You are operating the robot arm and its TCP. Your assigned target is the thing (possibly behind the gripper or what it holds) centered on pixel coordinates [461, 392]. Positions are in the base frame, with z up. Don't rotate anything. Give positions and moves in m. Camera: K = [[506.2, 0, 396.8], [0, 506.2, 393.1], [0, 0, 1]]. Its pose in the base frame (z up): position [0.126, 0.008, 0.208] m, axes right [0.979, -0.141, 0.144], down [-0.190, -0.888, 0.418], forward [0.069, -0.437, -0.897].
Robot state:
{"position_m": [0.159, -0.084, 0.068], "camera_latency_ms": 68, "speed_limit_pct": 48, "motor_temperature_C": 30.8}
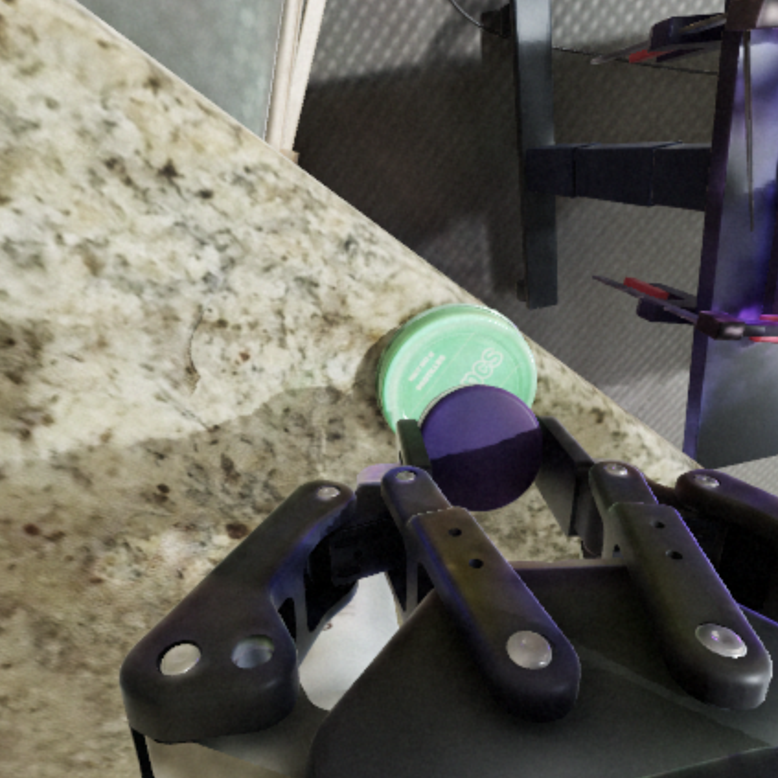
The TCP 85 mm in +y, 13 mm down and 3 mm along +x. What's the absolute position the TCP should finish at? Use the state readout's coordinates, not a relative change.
[0.162, 0.001, 0.055]
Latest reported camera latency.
68 ms
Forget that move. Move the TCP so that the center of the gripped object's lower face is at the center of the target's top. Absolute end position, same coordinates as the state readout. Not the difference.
[0.168, -0.091, 0.016]
